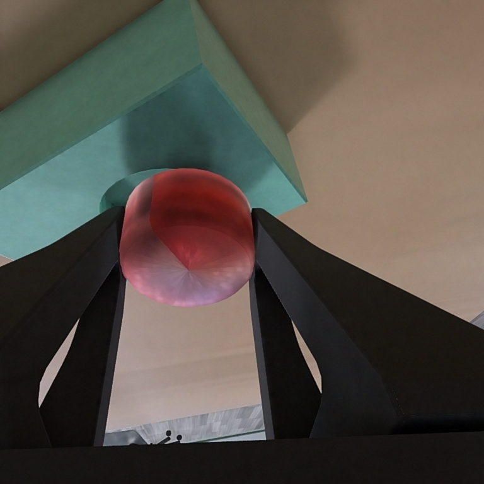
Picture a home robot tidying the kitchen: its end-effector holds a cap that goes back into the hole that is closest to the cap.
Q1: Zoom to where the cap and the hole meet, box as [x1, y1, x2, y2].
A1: [80, 70, 360, 350]
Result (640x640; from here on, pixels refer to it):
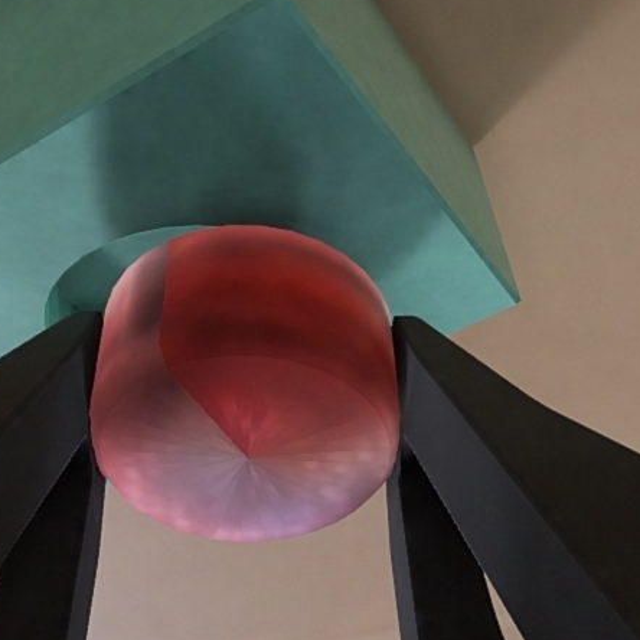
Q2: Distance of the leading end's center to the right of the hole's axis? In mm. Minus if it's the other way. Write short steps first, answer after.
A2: Leading end at (250, 340), hole at (191, 320)
Gap along the axis ≈ 8.2 mm
Pushed straight in, it lands at (242, 283)
Its miss has a component of 55.7 px to the right
Scale that way ≈ 8.5 px/mm
Offset = 55.7 / 8.5 = 6.6 mm
Final answer: 6.6
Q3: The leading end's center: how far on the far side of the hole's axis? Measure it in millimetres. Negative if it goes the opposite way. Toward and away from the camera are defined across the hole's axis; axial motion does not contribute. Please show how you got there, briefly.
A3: Leading end at (250, 340), hole at (191, 320)
Gap along the axis ≈ 8.2 mm
Pushed straight in, it lands at (242, 283)
Its miss has a component of 31.4 px nearer to the camera
Scale that way ≈ 5.13 px/mm
Offset = 31.4 / 5.13 = 6.1 mm
Final answer: -6.1
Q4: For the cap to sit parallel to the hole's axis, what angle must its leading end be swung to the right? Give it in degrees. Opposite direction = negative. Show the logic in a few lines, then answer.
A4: Leading end at (250, 340)
10 mm back along its center line: (249, 406)
If it were straight, that would be at (261, 416)
The difference has a component of 10.5 px to the left
At about 9.42 px/mm, that's 10.5 / 9.42 = 1.1 mm
Its tail end leans asin(1.1 / 10) = 6° that way, so its leading end points to the right
Final answer: -6
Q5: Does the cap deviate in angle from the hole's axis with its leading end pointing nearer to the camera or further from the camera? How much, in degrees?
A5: 11° further
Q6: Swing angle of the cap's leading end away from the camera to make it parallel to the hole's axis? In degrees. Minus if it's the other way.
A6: -11
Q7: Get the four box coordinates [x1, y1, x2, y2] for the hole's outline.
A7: [44, 225, 328, 396]
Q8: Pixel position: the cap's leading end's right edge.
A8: (395, 335)
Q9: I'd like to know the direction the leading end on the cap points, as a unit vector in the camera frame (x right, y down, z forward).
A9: [-0.07, -0.73, 0.68]
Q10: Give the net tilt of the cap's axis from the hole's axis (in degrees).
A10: 13
